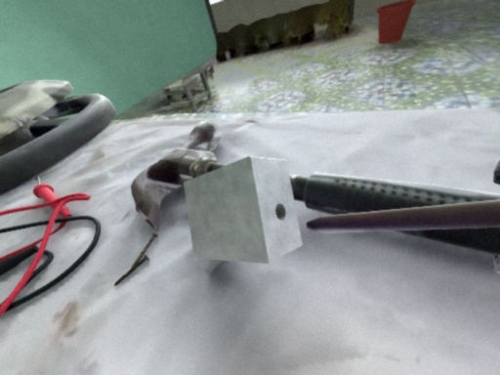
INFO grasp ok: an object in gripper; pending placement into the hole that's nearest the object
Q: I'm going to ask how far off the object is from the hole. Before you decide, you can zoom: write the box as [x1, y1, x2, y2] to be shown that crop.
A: [240, 150, 400, 310]
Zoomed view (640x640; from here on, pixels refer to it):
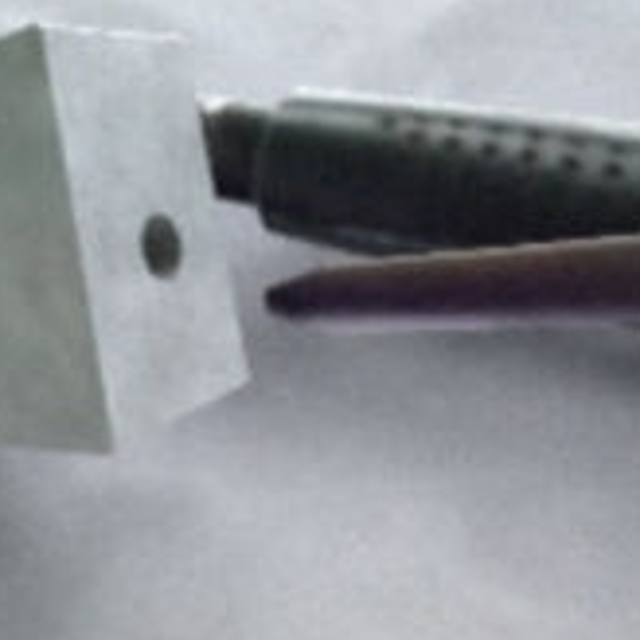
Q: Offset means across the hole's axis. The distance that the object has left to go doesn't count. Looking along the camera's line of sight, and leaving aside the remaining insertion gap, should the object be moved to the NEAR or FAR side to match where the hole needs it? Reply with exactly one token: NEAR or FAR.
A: NEAR
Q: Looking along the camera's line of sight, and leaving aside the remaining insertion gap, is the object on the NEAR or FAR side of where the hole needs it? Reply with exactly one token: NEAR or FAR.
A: FAR
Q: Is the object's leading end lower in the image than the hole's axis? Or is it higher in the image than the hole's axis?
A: Lower
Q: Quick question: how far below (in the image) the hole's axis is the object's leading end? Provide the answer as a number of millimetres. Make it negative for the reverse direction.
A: 6.2
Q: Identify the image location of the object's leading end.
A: (272, 302)
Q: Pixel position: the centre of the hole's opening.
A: (162, 247)
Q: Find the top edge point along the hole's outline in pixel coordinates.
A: (158, 212)
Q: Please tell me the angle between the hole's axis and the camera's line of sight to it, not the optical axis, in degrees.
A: 55°
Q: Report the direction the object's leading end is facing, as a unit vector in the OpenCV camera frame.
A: [-0.72, 0.18, 0.67]
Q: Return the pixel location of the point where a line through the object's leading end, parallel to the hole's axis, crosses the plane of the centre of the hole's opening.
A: (193, 307)
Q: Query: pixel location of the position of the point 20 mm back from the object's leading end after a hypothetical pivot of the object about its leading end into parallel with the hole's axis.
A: (508, 285)
